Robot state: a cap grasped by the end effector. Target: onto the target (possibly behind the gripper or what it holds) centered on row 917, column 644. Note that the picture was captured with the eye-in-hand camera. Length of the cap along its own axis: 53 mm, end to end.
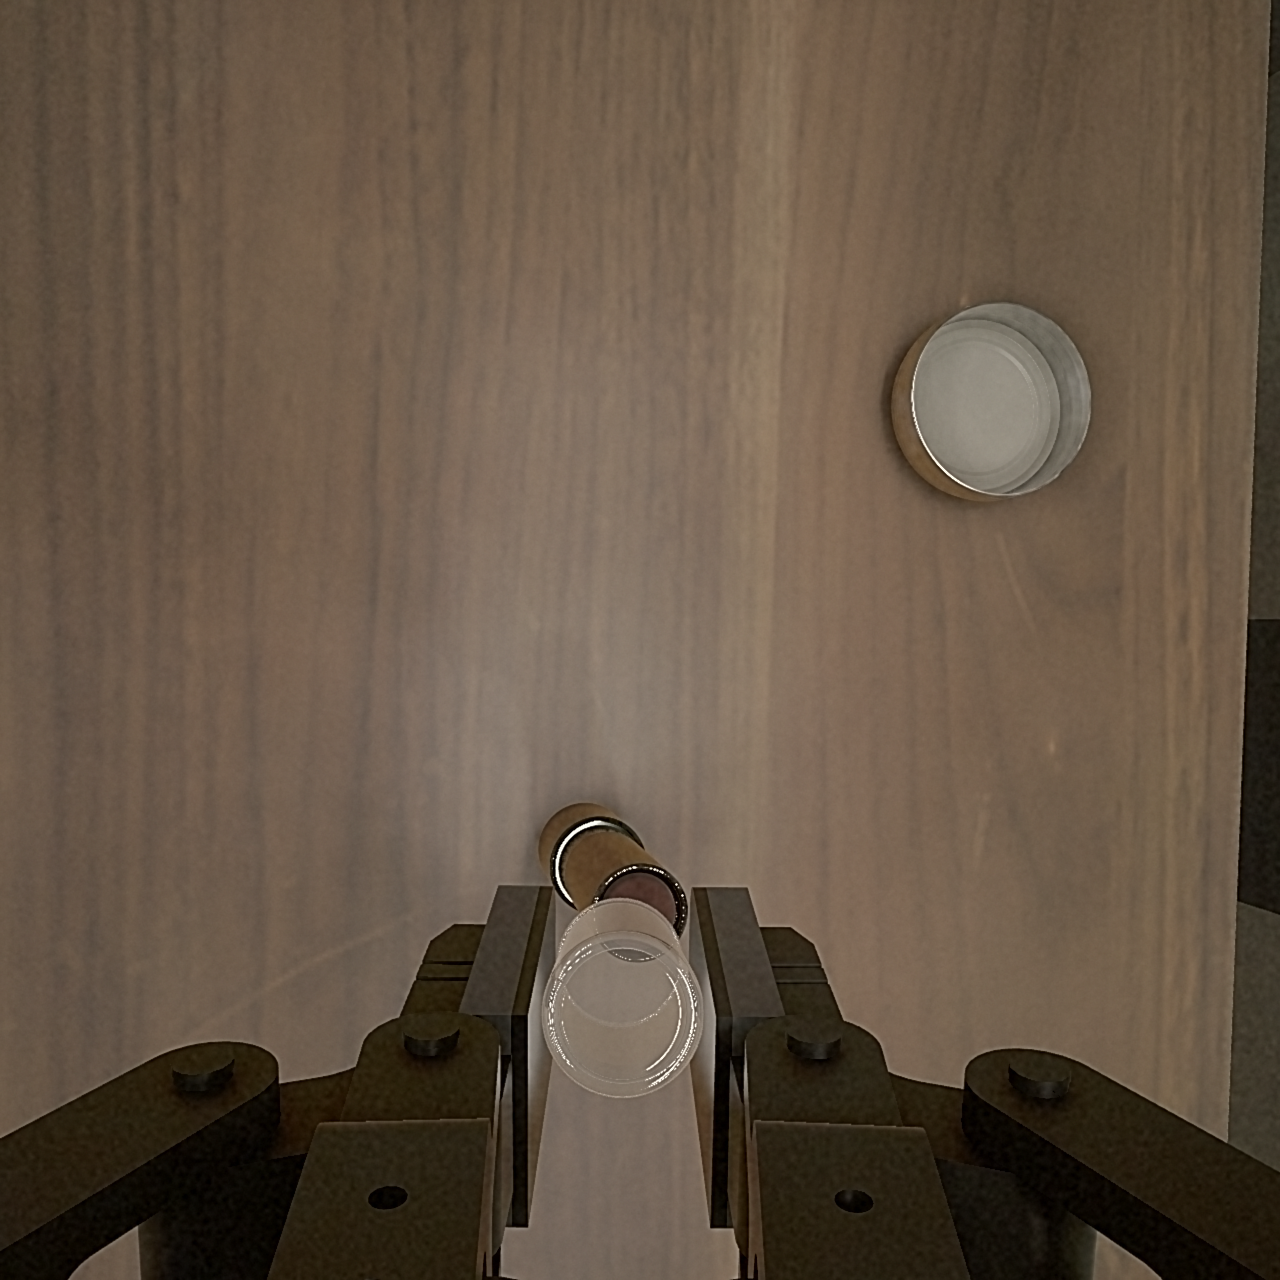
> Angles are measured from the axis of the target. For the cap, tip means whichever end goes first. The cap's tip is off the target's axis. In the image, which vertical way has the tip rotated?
Down
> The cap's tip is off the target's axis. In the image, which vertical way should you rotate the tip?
Up
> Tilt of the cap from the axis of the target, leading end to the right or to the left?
right
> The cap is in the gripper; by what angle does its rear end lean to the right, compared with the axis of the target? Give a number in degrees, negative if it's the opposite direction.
-9.5
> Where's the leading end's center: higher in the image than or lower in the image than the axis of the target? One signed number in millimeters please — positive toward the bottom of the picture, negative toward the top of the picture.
6
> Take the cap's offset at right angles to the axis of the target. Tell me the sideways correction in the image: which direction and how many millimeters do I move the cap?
Right, 4 mm
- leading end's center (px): (619, 960)
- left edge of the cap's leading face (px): (557, 962)
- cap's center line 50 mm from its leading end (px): (622, 1010)
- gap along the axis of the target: 2 mm
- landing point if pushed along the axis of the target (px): (617, 956)
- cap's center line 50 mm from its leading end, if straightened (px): (700, 1080)
